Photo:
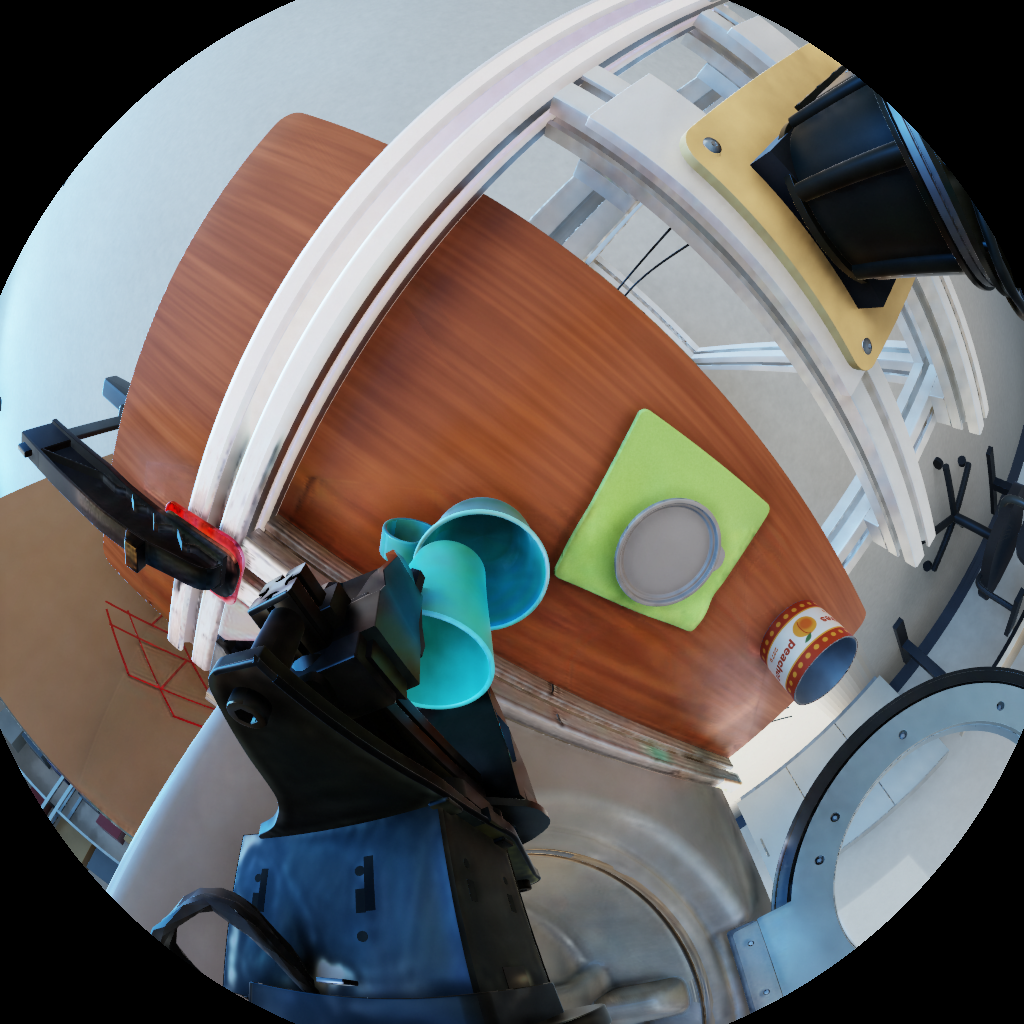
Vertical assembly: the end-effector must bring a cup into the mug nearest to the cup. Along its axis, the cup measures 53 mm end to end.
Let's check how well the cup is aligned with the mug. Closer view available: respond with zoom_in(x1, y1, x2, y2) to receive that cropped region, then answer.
zoom_in(250, 430, 590, 770)
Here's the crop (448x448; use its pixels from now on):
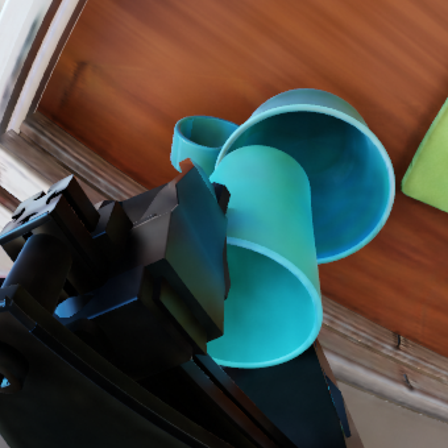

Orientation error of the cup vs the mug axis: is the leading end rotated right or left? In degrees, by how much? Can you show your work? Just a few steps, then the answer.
Leading end at [261, 187]
50 mm back along its center line: [230, 301]
If it were straight, that would be at [238, 293]
The difference has a component of 7.8 px left
At about 4.46 px/mm, that's 7.8 / 4.46 = 1.7 mm
Its back end leans asin(1.7 / 50) = 2° that way, so its leading end points right
Answer: right, 2°

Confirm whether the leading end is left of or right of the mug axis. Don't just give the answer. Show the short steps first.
Leading end at [261, 187], mug at [303, 192]
Gap along the axis ≈ 4.1 mm
Pushed straight in, it lands at [263, 181]
Its miss has a component of 41.8 px left
Scale that way ≈ 3.17 px/mm
Offset = 41.8 / 3.17 = 13.2 mm
Answer: left

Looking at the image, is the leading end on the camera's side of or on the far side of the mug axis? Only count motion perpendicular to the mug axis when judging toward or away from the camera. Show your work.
Leading end at [261, 187], mug at [303, 192]
Gap along the axis ≈ 4.1 mm
Pushed straight in, it lands at [263, 181]
Its miss has a component of 5.3 px towards the camera
Scale that way ≈ 2.78 px/mm
Offset = 5.3 / 2.78 = 1.9 mm
Answer: camera's side

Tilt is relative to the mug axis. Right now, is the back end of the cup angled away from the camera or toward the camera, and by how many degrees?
Away from the camera, 4 degrees

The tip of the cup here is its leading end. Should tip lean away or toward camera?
away
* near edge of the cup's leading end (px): [267, 144]
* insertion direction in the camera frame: [-0.04, -0.33, 0.94]
